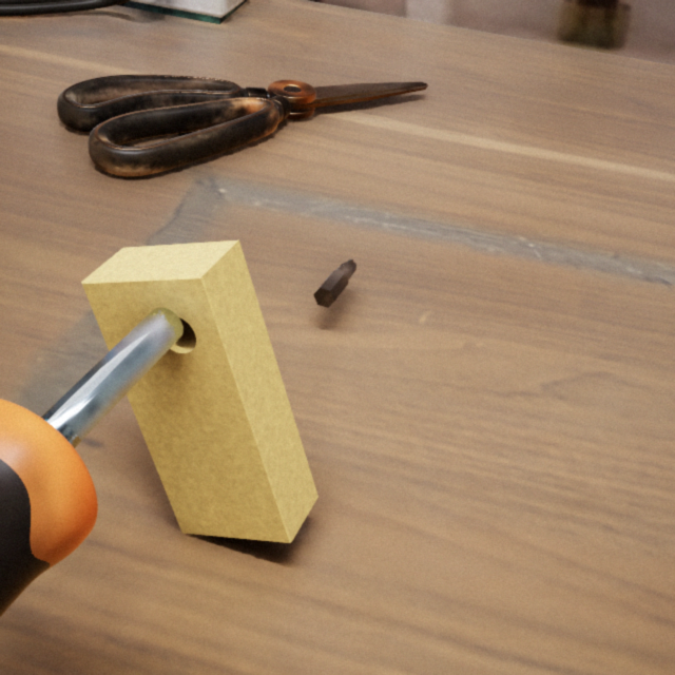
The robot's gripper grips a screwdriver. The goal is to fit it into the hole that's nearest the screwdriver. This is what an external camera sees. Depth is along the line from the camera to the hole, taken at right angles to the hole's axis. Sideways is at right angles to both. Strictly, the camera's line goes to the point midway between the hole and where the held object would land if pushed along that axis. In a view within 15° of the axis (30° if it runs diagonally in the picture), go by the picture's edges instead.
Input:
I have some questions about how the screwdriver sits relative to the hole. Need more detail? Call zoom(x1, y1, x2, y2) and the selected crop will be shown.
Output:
zoom(70, 250, 230, 410)
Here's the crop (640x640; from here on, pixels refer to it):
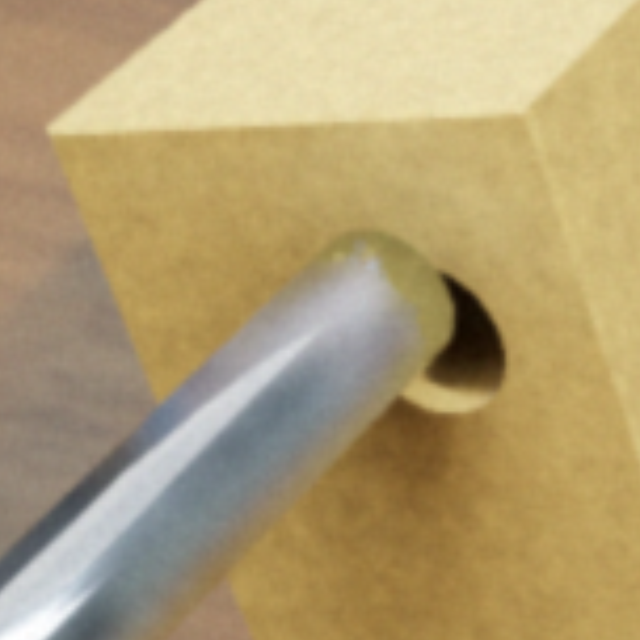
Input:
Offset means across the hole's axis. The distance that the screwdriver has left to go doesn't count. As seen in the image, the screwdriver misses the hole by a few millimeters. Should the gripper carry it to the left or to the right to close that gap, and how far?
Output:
To the right, 3.1 mm
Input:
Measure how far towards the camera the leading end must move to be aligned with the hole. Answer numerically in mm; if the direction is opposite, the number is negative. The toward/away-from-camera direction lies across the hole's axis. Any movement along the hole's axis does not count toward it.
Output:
-2.5
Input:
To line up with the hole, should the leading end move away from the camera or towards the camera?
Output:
Away
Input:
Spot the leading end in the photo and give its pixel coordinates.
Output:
(388, 294)
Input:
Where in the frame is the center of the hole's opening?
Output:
(426, 337)
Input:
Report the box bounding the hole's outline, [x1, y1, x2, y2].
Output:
[348, 260, 505, 413]
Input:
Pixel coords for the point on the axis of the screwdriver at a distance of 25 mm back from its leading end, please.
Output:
(127, 556)
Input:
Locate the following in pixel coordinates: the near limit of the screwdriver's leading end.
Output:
(426, 254)
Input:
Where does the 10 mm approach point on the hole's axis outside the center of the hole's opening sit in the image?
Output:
(332, 434)
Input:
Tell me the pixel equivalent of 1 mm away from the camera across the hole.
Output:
12.9
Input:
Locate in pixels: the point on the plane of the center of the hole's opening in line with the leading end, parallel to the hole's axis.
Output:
(407, 274)
